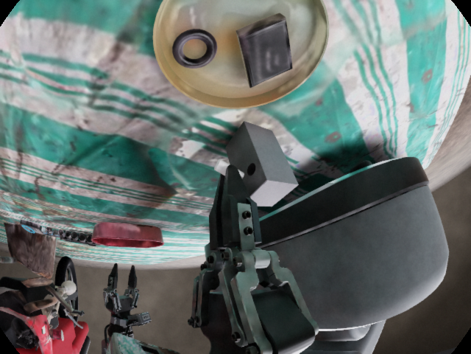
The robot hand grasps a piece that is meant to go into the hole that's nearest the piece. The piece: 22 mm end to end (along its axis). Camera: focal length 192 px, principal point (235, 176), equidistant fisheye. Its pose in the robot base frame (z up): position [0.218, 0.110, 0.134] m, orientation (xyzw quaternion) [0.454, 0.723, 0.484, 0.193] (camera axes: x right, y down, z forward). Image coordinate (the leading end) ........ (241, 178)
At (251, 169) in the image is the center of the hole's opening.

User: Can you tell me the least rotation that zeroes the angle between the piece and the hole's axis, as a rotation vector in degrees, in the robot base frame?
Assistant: [-25, 0, -3]

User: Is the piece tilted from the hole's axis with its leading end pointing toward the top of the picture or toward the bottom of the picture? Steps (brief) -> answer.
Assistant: Leading end at (241, 178)
20 mm back along its center line: (218, 166)
If it were straight, that would be at (218, 174)
The difference has a component of 8.4 px toward the top of the picture
At about 1.34 px/mm, that's 8.4 / 1.34 = 6.3 mm
Its rear end leans asin(6.3 / 20) = 18° that way, so its leading end points toward the bottom of the picture
=> Down

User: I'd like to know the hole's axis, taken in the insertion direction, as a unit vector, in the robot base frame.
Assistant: [0.00, 1.00, 0.00]

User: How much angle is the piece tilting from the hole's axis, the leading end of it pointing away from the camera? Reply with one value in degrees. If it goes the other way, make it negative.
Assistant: -17

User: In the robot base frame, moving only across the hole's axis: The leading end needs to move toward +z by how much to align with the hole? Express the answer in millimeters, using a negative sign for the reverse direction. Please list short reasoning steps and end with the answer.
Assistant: Move toward the bottom of the picture ≈ -8.1 mm, along [0.56, 0.00, 0.83]
Move further from the camera ≈ 2.6 mm, along [0.83, 0.00, -0.56]
z: -8.1 × 0.83 + 2.6 × -0.56 = -8.2 mm
=> -8.2

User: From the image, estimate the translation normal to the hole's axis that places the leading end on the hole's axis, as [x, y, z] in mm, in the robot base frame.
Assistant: [-2.4, 0.0, -8.2]

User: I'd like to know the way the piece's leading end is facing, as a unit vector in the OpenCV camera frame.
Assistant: [0.86, 0.44, 0.25]

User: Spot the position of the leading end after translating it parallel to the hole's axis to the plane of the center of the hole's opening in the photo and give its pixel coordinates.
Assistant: (251, 179)
